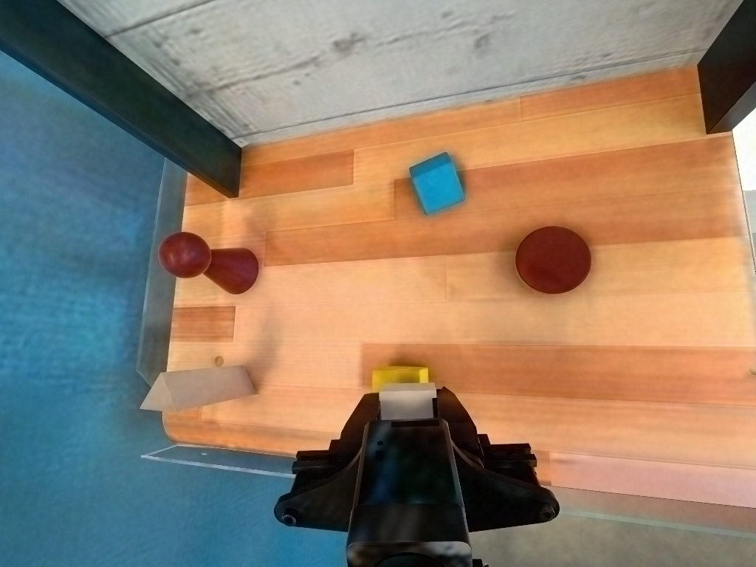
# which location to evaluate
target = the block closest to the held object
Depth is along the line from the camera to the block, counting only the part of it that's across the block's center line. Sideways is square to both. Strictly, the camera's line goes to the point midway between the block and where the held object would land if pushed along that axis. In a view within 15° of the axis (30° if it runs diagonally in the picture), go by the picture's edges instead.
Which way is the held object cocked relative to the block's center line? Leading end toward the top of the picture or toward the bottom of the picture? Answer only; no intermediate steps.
Up

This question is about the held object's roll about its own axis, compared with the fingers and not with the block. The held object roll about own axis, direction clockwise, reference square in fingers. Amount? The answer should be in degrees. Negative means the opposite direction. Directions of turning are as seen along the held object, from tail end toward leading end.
2

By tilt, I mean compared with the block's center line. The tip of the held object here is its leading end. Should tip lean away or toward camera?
toward

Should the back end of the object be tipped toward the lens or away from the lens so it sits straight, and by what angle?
Away from the lens, 6°

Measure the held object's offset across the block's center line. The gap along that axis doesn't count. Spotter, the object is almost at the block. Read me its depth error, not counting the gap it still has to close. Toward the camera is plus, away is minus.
+6 mm
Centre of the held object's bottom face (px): [408, 409]
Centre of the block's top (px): [395, 394]
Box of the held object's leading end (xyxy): [380, 382, 436, 436]
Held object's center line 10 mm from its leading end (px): [408, 416]
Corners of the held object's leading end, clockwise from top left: [380, 383], [434, 382], [436, 436], [383, 436]
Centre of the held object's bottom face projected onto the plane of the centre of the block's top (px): [413, 406]
